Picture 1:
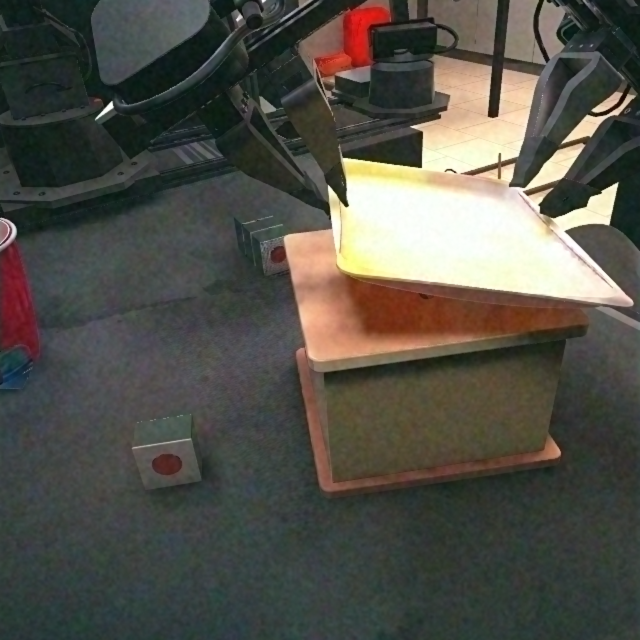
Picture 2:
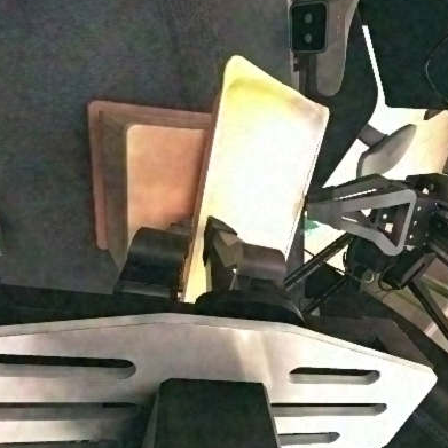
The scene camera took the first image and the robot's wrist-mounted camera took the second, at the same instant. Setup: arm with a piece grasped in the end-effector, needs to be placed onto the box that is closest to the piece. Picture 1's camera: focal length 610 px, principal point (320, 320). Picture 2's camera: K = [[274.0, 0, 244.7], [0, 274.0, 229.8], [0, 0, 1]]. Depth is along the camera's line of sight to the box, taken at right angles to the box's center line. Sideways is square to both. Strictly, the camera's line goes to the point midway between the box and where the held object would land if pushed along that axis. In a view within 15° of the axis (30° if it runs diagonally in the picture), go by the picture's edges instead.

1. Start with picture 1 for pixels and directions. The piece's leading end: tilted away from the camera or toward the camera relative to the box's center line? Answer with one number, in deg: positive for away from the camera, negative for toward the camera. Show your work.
Leading end at (441, 232)
10 mm back along its center line: (445, 216)
If it were straight, that would be at (442, 217)
The difference has a component of 0.8 px away from the camera
At about 0.7 px/mm, that's 0.8 / 0.7 = 1.1 mm
Its tail end leans asin(1.1 / 10) = 6° that way, so its leading end points toward the camera
So: -6
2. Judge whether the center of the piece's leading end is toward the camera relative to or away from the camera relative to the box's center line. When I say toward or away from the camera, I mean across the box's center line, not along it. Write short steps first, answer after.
Picture 1: leading end at (441, 232), box at (415, 272)
Picture 2: leading end at (249, 218), box at (217, 221)
Let g be the gap along the axis, d the offset away from picture 1's camera, and s the offset to the right in picture 1
s ≈ 14.8 mm
In picture 1 it looks 24.1 mm out along the axis: 0.87 g + 0.49 d - 0.01 s = 24.1
In picture 2 it looks -18.6 mm across the axis (down is positive): -0.93 d - 0.36 s = -18.6
Solving: g = 19.8 mm, d = 14.3 mm
So: Away
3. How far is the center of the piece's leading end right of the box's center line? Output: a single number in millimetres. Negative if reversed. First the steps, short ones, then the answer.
Leading end at (441, 232), box at (415, 272)
Gap along the axis ≈ 19.8 mm
Pushed straight on, it lands at (440, 261)
Its miss has a component of 24.5 px right
Scale that way ≈ 1.65 px/mm
Offset = 24.5 / 1.65 = 14.8 mm
So: +14.8
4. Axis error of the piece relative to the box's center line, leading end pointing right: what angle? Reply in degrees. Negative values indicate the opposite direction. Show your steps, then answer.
Leading end at (441, 232)
10 mm back along its center line: (445, 216)
If it were straight, that would be at (442, 217)
The difference has a component of 3.2 px right
At about 1.71 px/mm, that's 3.2 / 1.71 = 1.9 mm
Its tail end leans asin(1.9 / 10) = 11° that way, so its leading end points left
So: -11
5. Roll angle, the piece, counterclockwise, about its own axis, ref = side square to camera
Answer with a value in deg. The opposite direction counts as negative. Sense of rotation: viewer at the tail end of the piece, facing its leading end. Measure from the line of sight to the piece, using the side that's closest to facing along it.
+16
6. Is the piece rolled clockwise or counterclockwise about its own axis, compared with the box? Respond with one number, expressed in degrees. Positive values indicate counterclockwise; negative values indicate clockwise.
-7
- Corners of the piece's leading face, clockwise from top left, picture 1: (328, 174), (503, 198), (615, 320), (342, 288)
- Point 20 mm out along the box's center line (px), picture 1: (416, 242)
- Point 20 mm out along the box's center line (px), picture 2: (230, 231)
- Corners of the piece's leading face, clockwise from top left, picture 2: (216, 67), (314, 116), (265, 291), (170, 342)
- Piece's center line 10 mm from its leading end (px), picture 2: (258, 222)
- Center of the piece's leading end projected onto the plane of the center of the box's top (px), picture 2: (235, 209)
